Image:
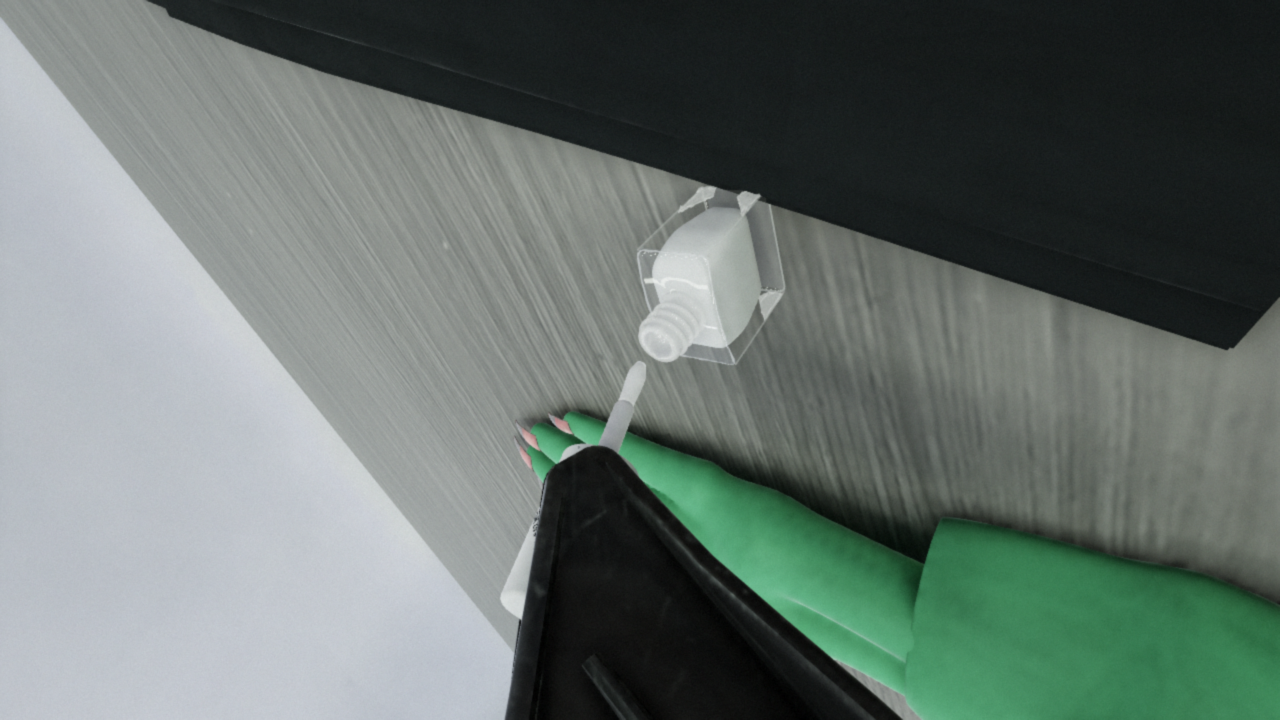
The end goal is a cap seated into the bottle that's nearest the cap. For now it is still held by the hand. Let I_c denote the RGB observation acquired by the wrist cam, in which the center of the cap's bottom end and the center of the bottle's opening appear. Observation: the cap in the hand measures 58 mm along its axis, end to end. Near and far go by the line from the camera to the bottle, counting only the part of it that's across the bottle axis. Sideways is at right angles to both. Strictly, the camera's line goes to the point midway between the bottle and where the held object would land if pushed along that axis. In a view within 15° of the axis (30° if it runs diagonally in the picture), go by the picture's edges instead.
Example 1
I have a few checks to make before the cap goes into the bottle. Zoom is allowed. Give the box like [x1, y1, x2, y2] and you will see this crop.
[520, 290, 720, 490]
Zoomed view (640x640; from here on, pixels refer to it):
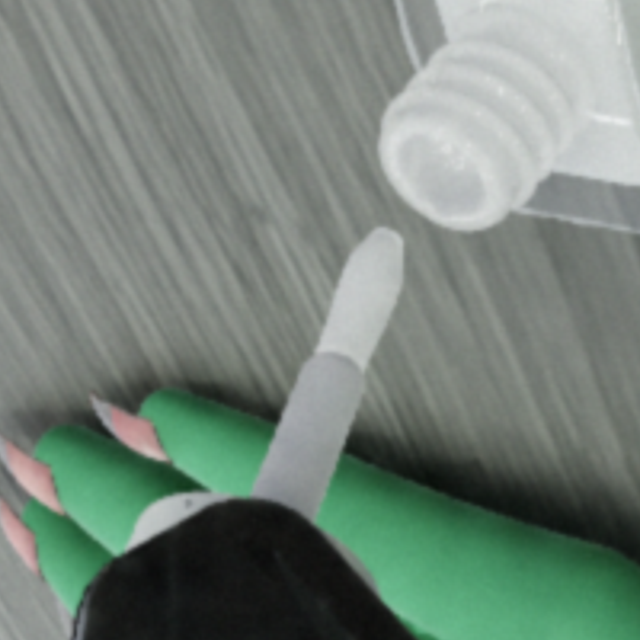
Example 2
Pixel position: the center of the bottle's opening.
[438, 177]
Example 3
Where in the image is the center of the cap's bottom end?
[388, 238]
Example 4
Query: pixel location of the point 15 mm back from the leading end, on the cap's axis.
[320, 411]
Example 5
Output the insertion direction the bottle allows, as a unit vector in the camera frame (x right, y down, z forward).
[0.53, -0.63, 0.56]
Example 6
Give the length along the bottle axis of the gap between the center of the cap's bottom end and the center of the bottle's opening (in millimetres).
7
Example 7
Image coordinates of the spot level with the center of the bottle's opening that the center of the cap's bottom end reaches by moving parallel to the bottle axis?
[438, 179]
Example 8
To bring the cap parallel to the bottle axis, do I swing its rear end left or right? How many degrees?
15 degrees left
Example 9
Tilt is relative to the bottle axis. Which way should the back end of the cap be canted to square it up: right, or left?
It should be canted left.
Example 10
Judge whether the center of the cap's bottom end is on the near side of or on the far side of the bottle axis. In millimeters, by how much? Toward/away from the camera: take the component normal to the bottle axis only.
0 mm
